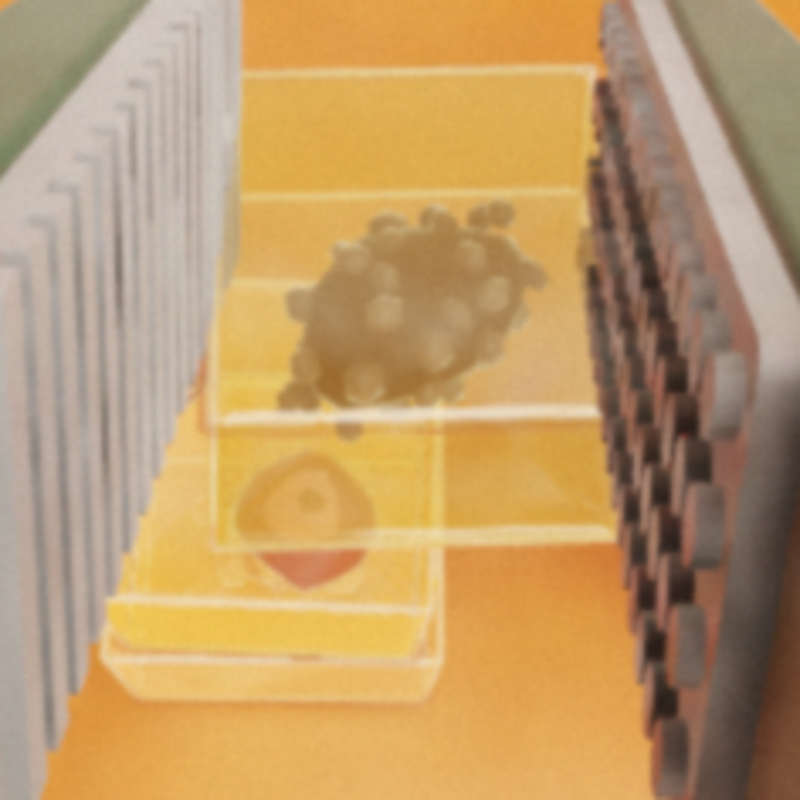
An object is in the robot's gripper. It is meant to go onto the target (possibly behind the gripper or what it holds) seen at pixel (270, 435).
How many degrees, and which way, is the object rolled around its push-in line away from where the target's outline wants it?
4° counterclockwise.
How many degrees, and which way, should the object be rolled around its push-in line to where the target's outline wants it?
4° clockwise.
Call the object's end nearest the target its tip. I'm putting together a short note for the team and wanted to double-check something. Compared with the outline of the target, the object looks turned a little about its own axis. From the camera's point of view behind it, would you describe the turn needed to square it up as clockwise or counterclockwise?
Clockwise
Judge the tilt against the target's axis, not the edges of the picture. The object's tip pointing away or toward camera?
toward
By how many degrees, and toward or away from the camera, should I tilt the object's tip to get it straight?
4 degrees, away from the camera.
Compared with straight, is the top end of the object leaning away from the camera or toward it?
Away
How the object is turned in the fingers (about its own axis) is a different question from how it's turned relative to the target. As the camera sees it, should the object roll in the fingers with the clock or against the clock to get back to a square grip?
with the clock
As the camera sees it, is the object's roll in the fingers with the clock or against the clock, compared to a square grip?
against the clock
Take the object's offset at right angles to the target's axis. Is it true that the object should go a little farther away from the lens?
Yes
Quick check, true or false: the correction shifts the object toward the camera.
False
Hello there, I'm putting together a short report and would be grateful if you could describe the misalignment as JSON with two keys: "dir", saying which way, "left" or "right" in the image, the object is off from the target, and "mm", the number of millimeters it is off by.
{"dir": "right", "mm": 11}
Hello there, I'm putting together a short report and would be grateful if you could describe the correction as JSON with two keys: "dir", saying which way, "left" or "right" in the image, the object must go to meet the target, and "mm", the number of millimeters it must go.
{"dir": "left", "mm": 11}
